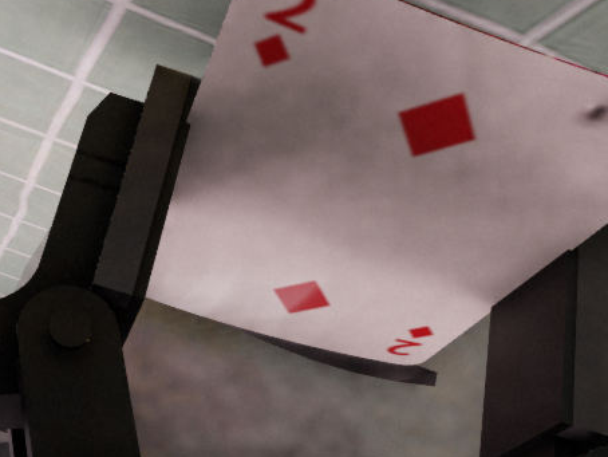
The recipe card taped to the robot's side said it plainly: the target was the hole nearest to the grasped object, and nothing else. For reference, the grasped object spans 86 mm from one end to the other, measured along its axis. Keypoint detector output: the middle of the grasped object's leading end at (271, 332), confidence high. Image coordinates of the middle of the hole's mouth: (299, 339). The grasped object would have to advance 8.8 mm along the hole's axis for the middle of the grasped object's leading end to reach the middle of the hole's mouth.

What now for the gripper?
Tilt the grasped object's back end 13 degrees down in the image, pivoting on its leading end. Move the grasped object 3.3 mm down in the image and 8.7 mm farther from the camera. Then slide it straight in.
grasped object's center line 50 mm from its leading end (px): (374, 199)
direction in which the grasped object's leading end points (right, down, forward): [-0.20, 0.39, 0.90]
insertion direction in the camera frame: [-0.29, 0.19, 0.94]
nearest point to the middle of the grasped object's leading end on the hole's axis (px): (318, 332)
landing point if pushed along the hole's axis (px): (254, 339)
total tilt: 13 degrees
